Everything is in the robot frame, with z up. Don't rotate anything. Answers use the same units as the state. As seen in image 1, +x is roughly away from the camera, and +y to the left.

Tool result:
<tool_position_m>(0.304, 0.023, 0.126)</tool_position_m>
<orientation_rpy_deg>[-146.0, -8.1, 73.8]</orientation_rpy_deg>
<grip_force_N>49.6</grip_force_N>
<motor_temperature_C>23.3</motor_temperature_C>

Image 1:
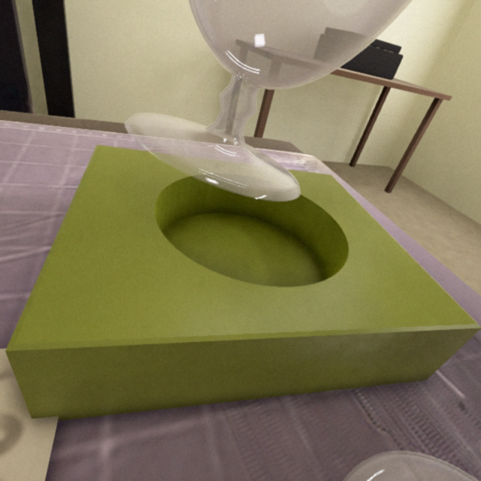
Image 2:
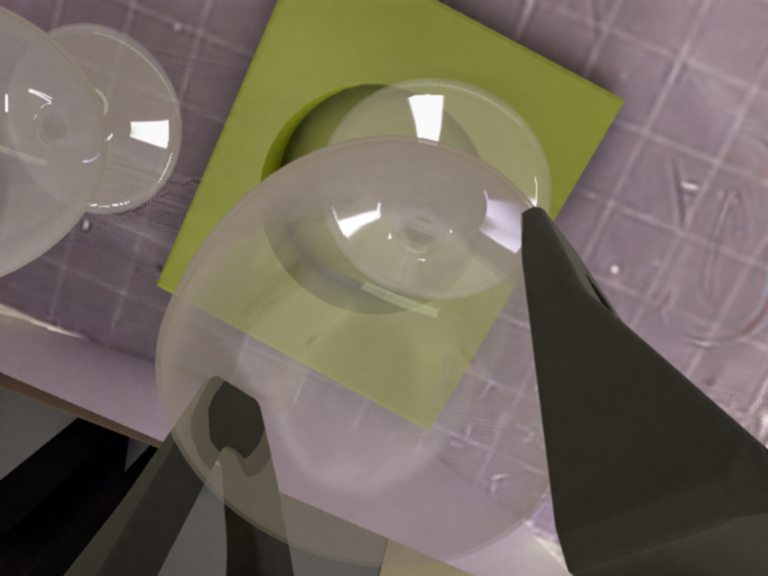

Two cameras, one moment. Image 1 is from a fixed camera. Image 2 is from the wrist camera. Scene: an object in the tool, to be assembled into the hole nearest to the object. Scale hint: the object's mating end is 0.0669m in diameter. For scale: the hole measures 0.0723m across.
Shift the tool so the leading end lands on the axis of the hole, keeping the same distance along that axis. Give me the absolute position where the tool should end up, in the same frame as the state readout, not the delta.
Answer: (0.293, 0.005, 0.126)
